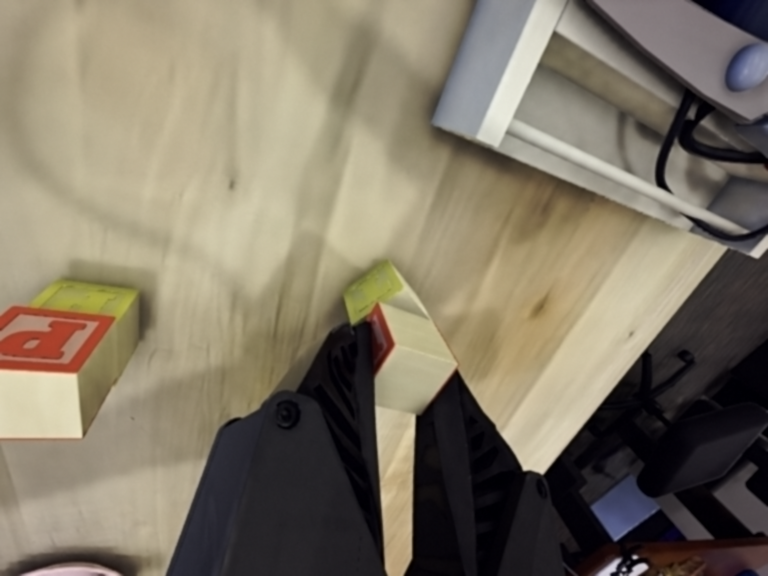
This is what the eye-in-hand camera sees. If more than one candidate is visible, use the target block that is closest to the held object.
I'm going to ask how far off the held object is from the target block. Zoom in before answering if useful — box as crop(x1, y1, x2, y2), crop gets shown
crop(310, 260, 480, 430)
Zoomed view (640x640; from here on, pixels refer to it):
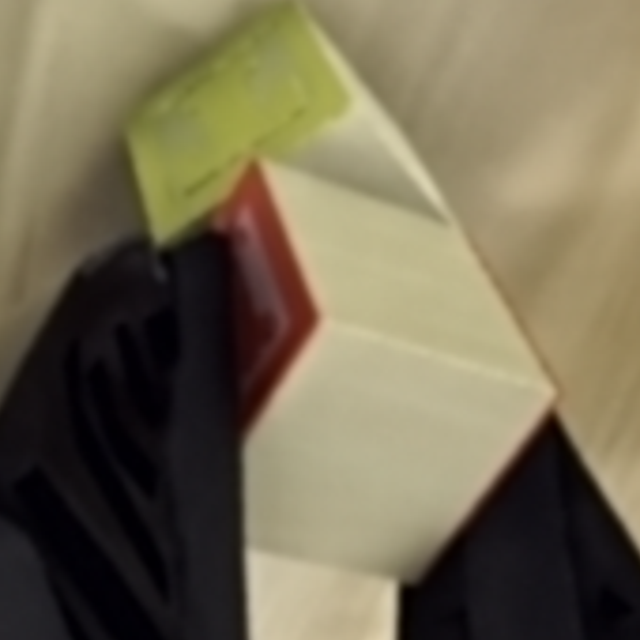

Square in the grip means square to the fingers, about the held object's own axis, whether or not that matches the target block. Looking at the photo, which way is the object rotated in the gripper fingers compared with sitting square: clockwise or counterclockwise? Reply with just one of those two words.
counterclockwise

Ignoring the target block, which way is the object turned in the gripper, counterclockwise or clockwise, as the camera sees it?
It's turned counterclockwise in the gripper.
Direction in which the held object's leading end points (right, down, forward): [-0.22, -0.49, 0.84]

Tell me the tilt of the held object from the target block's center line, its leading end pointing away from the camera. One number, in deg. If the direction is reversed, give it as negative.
+1
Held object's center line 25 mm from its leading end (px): (361,437)
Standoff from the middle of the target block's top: 6.0 mm
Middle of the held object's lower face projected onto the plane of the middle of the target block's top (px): (291,258)

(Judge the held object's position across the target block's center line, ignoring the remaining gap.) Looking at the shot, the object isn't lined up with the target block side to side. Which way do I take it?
Right

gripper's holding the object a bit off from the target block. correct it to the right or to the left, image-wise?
to the right
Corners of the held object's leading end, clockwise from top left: (252,154), (466,231), (347,405), (137,347)

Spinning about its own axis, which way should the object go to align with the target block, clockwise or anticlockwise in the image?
It should go clockwise.

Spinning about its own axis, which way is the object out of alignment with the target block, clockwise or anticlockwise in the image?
It's out anticlockwise.
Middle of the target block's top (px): (321,248)
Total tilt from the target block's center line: 1°
